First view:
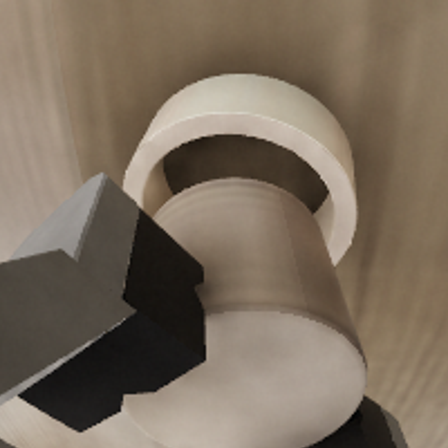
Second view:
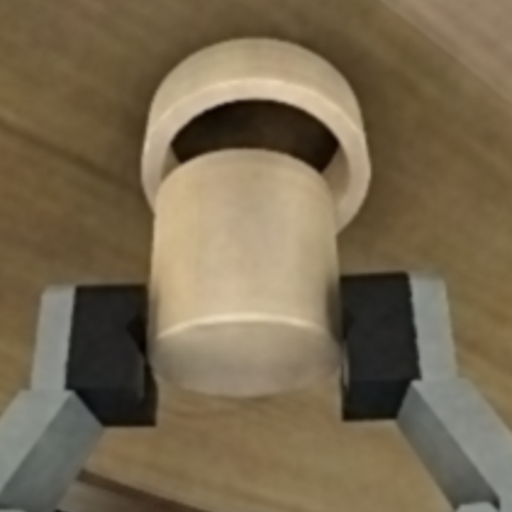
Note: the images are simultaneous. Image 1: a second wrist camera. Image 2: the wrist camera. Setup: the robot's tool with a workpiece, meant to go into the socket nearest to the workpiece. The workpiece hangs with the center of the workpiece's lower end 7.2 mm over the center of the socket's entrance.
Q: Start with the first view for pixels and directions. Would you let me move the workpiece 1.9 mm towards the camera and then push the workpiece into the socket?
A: Not yet. Swing the workpiece's rear end 8.6 degrees left and 10.0 degrees away from the camera, pivoting on its leading end. Then make that move, and slide it straight in.
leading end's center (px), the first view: (233, 256)
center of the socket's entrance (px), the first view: (236, 218)
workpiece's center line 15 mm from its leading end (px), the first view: (238, 320)
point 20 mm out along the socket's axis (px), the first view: (217, 309)
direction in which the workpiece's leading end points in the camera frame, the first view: [-0.10, -0.38, 0.92]
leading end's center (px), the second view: (244, 202)
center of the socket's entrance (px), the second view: (255, 178)
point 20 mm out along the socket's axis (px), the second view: (255, 261)
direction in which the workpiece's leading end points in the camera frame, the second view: [0.00, -0.84, 0.54]
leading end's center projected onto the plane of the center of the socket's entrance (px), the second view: (244, 175)
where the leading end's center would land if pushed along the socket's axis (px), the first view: (239, 227)
